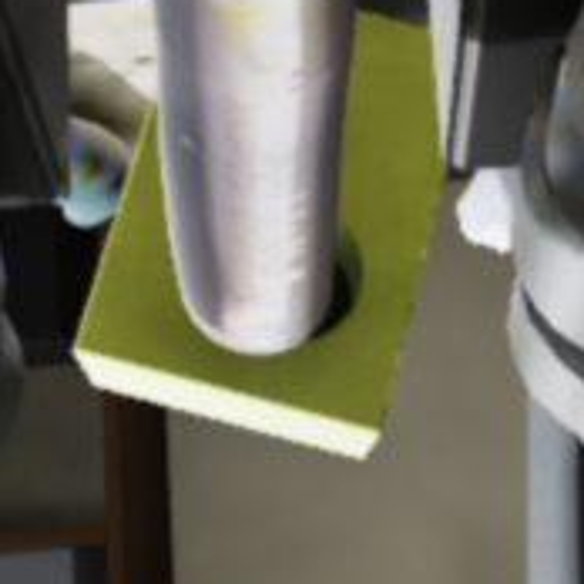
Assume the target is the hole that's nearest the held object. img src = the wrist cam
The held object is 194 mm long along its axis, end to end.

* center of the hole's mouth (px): (286, 266)
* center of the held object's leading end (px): (257, 284)
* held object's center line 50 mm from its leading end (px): (248, 113)
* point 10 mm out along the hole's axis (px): (287, 251)
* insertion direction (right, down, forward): [-0.07, 0.33, 0.94]
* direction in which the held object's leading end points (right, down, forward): [-0.04, 0.48, 0.88]
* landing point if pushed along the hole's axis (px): (256, 308)

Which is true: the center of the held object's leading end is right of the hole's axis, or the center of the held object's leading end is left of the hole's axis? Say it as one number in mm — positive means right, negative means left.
-3.8

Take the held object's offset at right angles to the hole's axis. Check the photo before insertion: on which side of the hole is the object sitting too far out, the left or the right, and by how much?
The left, 3.8 mm

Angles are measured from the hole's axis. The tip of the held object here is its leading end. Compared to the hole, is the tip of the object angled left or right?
Right.

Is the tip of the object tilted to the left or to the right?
The tip is tilted to the right.

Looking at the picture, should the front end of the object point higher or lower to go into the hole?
higher

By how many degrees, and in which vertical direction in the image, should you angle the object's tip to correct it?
9° up

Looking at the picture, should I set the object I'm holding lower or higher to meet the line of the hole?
higher

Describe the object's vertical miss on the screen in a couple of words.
Too far down
